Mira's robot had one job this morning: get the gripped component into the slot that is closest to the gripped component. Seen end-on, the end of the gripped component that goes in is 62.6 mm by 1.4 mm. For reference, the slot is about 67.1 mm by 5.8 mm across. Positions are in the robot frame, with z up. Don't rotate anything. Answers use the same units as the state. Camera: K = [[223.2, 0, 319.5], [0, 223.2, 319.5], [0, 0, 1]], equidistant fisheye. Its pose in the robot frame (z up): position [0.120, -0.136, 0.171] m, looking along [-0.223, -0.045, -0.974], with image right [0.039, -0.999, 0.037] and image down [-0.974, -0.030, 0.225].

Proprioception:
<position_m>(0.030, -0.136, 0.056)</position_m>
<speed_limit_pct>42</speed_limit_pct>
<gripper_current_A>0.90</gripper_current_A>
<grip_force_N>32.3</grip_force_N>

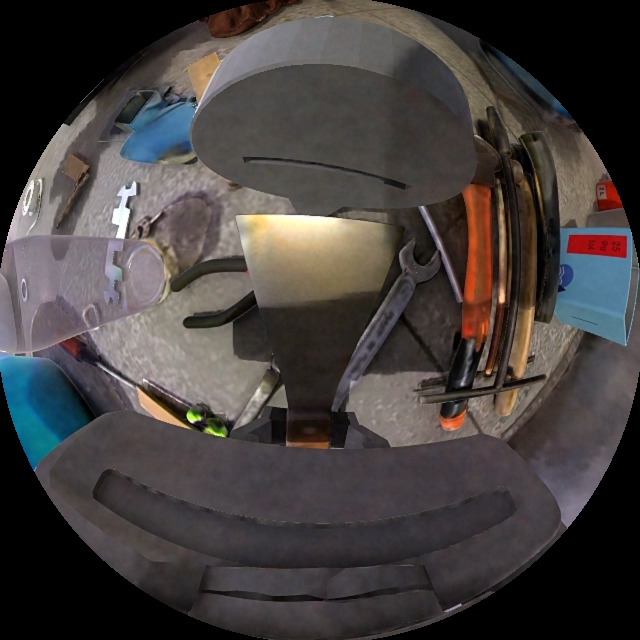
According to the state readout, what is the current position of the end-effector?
(0.030, -0.136, 0.056)
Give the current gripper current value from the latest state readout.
0.90 A
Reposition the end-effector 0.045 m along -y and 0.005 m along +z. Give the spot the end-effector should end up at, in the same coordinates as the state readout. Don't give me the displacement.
(0.030, -0.181, 0.061)
